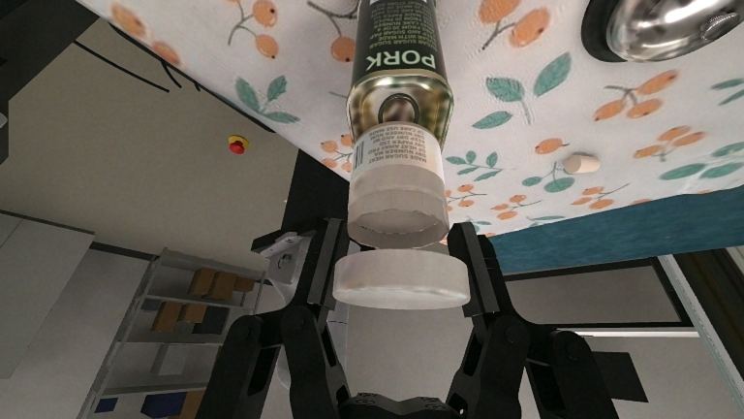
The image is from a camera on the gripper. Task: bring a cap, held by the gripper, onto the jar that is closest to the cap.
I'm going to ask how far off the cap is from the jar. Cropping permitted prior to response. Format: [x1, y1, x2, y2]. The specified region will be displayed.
[250, 170, 480, 400]
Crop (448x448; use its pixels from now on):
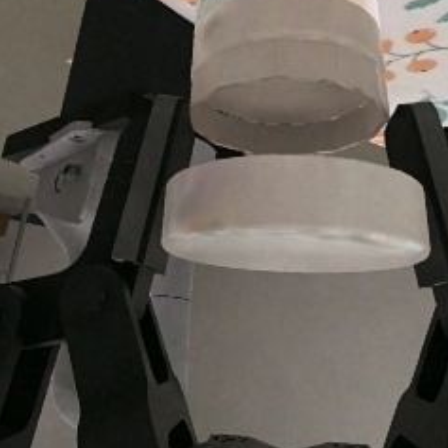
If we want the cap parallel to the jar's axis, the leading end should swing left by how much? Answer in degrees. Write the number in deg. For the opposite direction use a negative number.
1
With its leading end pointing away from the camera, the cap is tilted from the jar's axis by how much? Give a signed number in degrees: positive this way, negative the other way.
-1
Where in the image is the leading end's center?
(291, 195)
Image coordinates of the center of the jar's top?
(287, 123)
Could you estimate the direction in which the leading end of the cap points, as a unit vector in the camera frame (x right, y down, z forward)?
[0.04, -0.88, 0.47]
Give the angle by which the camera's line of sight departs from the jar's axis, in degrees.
67
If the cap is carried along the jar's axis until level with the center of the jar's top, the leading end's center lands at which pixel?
(289, 117)
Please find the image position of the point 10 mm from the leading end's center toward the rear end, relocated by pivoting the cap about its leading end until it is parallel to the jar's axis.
(292, 242)
